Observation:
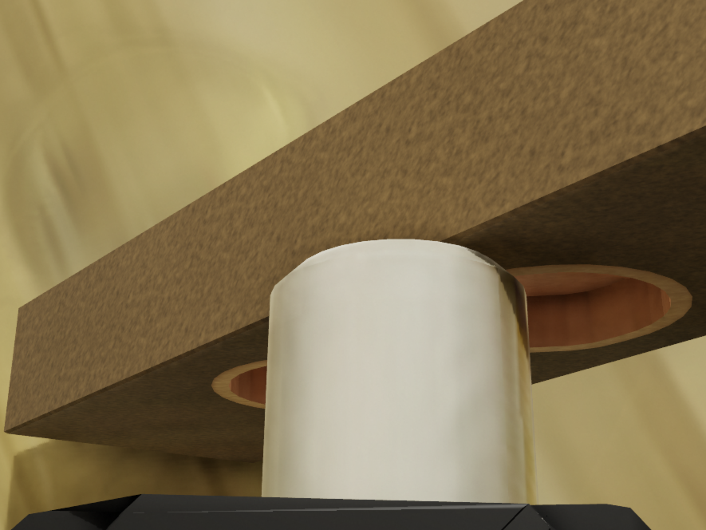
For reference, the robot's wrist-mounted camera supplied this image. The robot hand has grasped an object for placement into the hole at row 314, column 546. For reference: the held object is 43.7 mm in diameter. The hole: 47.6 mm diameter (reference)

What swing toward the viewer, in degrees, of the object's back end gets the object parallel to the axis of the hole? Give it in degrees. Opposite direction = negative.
-1.3

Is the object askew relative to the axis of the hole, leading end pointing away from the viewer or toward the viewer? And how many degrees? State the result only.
1.3° away

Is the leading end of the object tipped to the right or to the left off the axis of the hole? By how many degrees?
0.7° right

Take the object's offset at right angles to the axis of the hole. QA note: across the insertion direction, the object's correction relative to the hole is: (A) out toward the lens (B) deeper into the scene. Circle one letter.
B
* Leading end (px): (398, 279)
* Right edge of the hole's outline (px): (671, 308)
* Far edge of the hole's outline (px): (542, 348)
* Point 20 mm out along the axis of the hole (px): (554, 415)
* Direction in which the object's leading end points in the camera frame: [-0.01, -0.91, 0.42]
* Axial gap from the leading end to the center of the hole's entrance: 1 mm
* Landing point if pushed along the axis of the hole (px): (398, 271)
